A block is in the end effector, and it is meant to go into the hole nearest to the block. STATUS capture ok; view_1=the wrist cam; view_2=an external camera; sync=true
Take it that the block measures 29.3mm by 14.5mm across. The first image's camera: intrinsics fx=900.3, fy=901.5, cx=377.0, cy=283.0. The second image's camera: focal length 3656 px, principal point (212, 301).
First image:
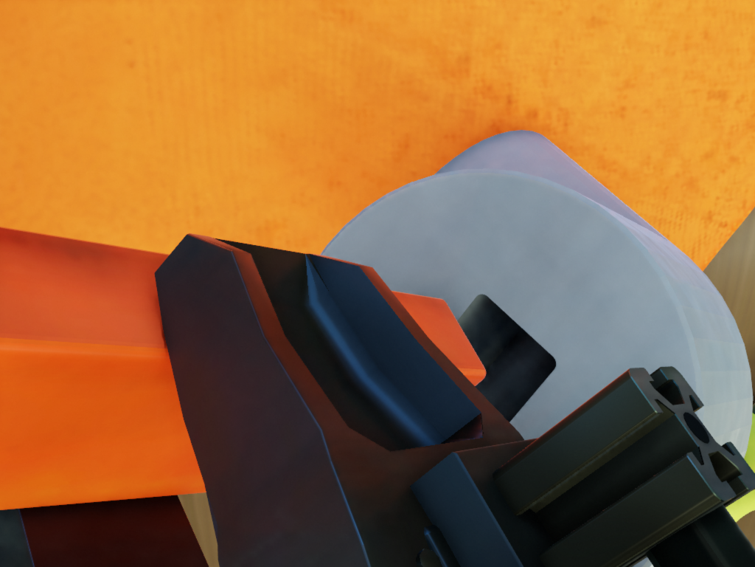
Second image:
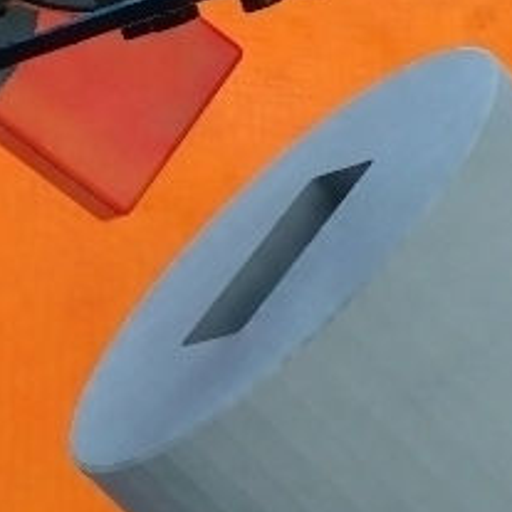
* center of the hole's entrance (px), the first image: (460, 398)
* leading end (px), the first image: (404, 391)
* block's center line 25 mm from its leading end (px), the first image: (289, 387)
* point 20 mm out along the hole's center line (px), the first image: (405, 402)
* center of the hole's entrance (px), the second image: (276, 253)
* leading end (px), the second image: (176, 139)
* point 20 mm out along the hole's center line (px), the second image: (179, 154)
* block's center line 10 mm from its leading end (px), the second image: (120, 96)
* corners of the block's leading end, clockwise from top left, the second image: (224, 61), (249, 50), (127, 220), (105, 226)
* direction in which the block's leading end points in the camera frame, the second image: [0.79, 0.60, 0.16]
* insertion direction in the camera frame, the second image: [0.68, 0.68, 0.26]
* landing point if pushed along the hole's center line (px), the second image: (281, 245)
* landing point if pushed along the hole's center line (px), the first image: (463, 388)
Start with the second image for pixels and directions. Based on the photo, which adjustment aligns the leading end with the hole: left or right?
left
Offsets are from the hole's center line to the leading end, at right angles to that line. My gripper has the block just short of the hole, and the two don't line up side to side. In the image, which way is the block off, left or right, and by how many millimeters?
Right, 1 mm
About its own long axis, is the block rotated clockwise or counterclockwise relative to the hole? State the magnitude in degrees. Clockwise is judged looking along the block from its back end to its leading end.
13° clockwise
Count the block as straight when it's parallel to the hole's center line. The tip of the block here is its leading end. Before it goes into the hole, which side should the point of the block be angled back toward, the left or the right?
It should be angled back toward the left.
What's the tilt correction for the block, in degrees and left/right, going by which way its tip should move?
8° left
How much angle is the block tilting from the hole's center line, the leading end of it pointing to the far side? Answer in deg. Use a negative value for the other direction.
-6
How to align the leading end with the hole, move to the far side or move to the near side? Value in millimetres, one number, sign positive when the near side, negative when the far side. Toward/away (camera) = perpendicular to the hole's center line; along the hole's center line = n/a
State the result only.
1
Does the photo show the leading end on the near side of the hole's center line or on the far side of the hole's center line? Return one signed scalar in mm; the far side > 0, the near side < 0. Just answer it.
1
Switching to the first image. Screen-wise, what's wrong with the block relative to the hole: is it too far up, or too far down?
It's too far up on the screen.
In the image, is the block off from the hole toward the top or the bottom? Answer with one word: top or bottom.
top
